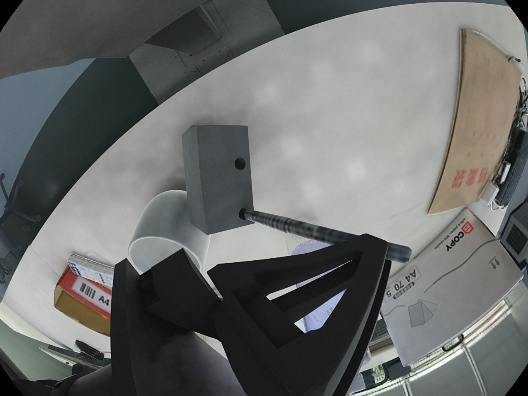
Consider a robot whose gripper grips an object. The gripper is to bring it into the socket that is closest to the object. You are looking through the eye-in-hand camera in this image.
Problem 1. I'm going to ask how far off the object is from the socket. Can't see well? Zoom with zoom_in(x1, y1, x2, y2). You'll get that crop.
zoom_in(210, 160, 310, 260)
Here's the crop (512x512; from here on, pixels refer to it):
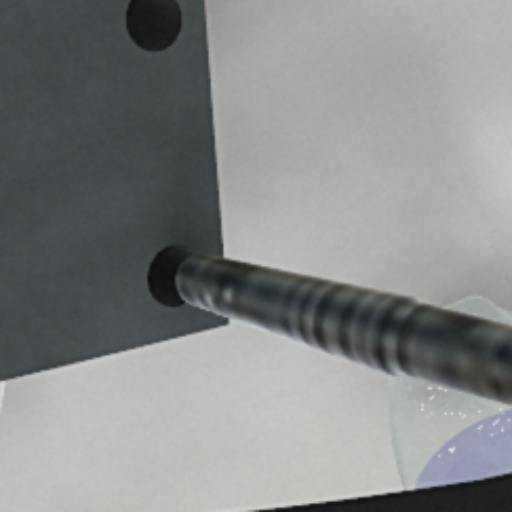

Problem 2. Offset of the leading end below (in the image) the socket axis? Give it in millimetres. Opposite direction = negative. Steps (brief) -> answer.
Leading end at [192, 277], socket at [175, 275]
Gap along the axis ≈ 5.2 mm
Pushed straight in, it lands at [176, 272]
Its miss has a component of 3.7 px up in the image
Scale that way ≈ 5.97 px/mm
Offset = 3.7 / 5.97 = 0.6 mm
Answer: -0.6

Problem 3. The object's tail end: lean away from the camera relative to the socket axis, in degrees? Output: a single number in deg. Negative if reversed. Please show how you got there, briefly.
If it were straight, the object would be seen about 33° from end-on
It's seen about 38° from end-on
Its tail end leans 38 - 33 = 5° away from the camera, so its leading end points towards the camera
Answer: 5

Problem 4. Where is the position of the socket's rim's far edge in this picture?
[200, 283]

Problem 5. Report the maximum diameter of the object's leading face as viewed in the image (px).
52

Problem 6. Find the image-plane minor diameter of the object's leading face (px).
40

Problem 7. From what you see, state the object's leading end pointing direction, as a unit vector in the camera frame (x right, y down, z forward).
[-0.65, -0.11, 0.75]

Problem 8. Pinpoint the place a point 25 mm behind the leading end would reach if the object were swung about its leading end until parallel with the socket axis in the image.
[281, 304]
